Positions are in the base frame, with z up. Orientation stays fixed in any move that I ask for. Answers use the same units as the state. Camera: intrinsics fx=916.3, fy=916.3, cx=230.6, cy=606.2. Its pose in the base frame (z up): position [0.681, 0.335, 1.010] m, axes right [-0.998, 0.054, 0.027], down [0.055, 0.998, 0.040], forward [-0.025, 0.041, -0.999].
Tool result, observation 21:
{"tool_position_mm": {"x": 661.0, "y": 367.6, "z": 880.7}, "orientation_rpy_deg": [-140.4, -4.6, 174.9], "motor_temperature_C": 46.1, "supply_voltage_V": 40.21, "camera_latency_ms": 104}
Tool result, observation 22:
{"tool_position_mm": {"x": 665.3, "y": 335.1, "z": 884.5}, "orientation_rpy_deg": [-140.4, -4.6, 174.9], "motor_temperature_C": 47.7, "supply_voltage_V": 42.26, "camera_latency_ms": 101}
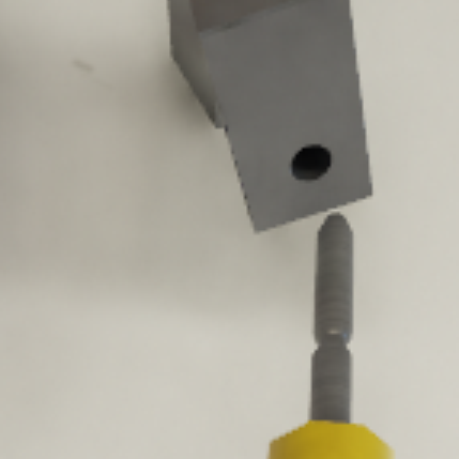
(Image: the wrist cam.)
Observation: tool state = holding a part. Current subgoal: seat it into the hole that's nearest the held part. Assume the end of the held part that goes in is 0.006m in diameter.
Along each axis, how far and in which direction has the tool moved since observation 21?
{"x": 4.3, "y": -32.5, "z": 3.8}

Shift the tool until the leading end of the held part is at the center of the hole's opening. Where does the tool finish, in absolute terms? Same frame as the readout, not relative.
{"x": 668.3, "y": 324.4, "z": 880.8}
